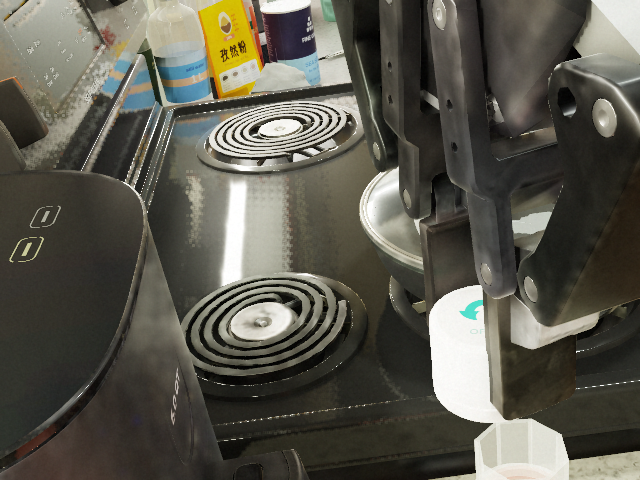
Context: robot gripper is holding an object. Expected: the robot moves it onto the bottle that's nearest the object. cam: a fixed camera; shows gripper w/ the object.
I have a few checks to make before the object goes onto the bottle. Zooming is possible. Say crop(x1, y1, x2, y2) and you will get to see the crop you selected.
crop(390, 250, 620, 480)
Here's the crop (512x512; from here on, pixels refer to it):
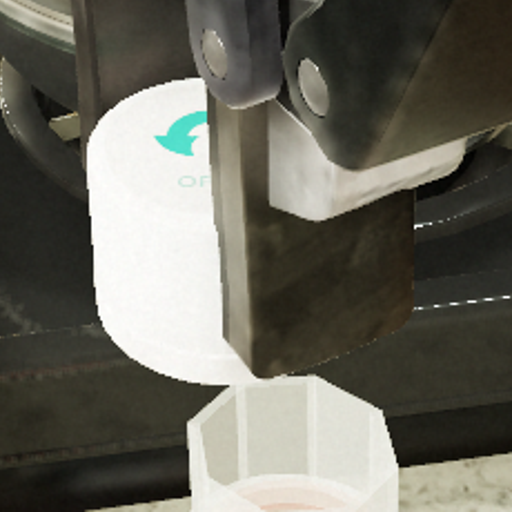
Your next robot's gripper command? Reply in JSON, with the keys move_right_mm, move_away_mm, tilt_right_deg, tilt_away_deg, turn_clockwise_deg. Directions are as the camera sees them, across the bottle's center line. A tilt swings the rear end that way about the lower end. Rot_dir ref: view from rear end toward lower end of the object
{"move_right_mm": 7.7, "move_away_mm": -9.8, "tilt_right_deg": 0, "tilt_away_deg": 0, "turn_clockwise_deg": 0}
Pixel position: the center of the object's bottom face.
(221, 297)
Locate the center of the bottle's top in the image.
(290, 444)
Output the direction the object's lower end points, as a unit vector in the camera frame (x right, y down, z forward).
[0.14, 0.86, 0.50]
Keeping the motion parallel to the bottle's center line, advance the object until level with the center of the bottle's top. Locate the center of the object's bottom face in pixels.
(224, 386)
